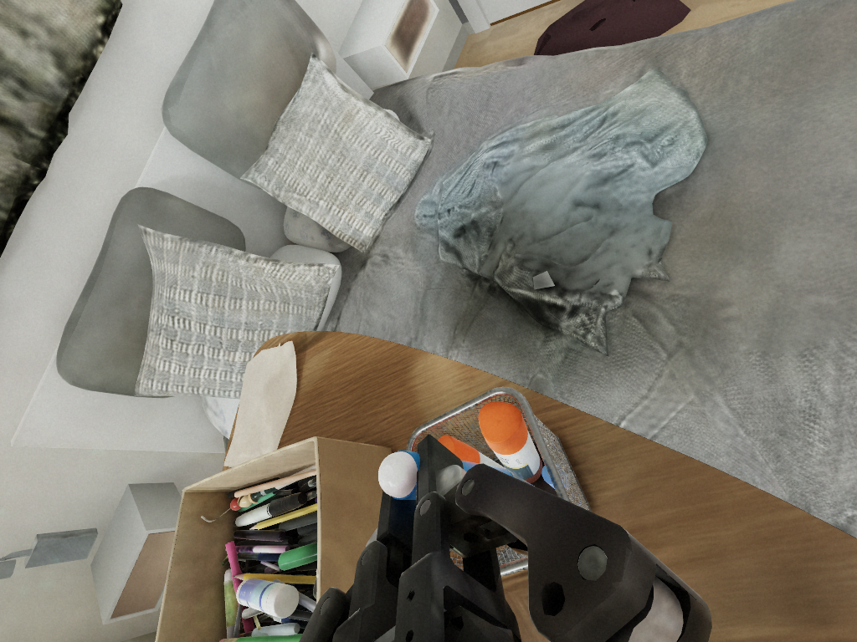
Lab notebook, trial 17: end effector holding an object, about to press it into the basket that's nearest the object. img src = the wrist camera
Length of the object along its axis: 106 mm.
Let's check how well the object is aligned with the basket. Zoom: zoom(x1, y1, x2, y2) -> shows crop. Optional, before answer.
zoom(340, 272, 710, 642)
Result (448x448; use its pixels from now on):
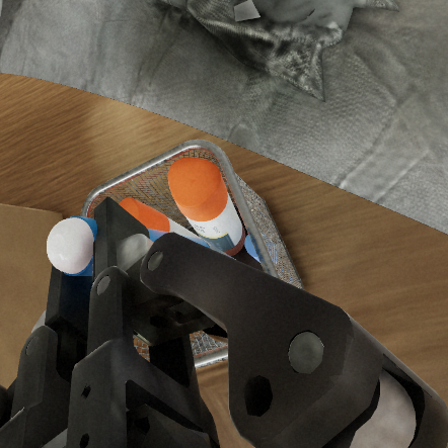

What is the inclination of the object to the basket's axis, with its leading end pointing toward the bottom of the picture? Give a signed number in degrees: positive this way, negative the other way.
+1

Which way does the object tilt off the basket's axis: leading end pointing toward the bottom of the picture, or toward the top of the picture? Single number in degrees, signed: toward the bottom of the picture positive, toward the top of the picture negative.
+1

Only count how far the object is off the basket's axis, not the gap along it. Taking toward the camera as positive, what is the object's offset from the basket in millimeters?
17 mm

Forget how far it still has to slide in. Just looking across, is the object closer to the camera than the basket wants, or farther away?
closer
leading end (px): [195, 256]
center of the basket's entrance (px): [166, 254]
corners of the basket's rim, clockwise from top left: [80, 202], [208, 137], [289, 327], [121, 380]
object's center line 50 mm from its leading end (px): [144, 251]
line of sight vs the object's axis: 24°
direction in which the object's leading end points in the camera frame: [0.56, 0.36, 0.75]
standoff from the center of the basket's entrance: 3 mm
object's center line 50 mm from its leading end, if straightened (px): [144, 252]
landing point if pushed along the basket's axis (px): [198, 256]
